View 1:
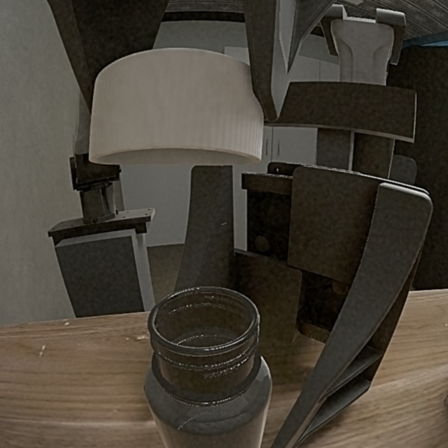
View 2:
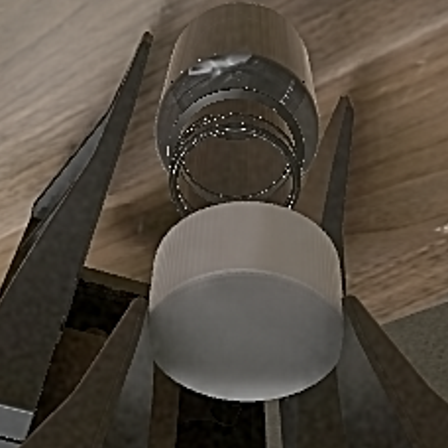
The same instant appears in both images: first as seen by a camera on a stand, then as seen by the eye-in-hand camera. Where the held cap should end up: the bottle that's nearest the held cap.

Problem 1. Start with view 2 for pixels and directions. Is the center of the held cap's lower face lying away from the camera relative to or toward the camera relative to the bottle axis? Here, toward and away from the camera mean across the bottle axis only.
Toward
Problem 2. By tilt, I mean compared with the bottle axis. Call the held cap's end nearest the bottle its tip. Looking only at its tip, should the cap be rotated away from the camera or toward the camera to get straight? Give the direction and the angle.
Away from the camera, 9°
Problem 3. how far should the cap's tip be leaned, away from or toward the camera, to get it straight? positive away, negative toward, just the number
+9°
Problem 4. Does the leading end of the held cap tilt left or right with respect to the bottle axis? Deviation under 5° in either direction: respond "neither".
neither
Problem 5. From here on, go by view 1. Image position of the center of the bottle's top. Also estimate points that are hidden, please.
[202, 313]
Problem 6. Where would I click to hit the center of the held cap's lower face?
[174, 158]
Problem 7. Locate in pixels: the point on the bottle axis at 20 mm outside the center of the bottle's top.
[199, 248]
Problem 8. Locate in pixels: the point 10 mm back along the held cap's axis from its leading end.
[177, 116]
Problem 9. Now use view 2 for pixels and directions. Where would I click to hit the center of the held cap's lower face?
[245, 273]
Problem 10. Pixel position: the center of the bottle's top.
[234, 187]
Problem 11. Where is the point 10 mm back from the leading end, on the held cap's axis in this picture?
[245, 309]
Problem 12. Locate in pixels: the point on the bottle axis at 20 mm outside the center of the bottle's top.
[232, 229]
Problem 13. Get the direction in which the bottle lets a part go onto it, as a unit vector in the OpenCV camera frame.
[0.07, -0.62, 0.78]
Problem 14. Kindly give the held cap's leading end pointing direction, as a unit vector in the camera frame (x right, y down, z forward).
[0.07, -0.73, 0.68]
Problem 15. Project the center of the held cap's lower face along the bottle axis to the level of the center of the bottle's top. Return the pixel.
[247, 171]
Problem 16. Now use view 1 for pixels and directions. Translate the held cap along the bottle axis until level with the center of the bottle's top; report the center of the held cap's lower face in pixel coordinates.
[186, 319]
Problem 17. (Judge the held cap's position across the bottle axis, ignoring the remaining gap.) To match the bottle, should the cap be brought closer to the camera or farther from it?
Farther
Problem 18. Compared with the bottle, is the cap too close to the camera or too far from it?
Too close
